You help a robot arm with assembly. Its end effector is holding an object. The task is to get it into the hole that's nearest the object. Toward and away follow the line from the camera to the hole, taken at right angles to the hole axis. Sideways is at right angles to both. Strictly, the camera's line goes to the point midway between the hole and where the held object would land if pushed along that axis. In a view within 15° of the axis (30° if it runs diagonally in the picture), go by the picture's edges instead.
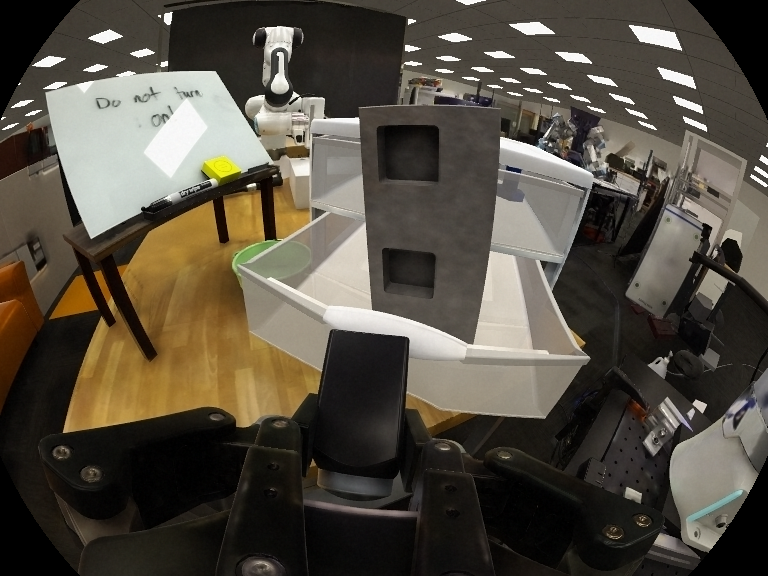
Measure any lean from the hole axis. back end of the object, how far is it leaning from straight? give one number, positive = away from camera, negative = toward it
+17°
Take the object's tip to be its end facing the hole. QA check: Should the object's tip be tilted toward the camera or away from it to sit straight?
The tip should be tilted 17° away from the camera.
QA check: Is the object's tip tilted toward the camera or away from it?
The tip is tilted 17° toward the camera.
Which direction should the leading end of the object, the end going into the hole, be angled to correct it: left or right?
right
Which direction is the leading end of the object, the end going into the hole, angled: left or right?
left
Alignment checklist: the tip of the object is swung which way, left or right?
left
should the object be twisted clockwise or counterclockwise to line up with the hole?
counterclockwise
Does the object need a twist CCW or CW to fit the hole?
It needs a 6° twist CCW.
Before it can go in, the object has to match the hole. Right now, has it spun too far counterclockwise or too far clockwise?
clockwise
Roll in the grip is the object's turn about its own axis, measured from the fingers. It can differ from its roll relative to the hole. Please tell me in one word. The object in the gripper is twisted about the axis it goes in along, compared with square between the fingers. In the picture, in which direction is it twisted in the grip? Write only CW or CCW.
CCW
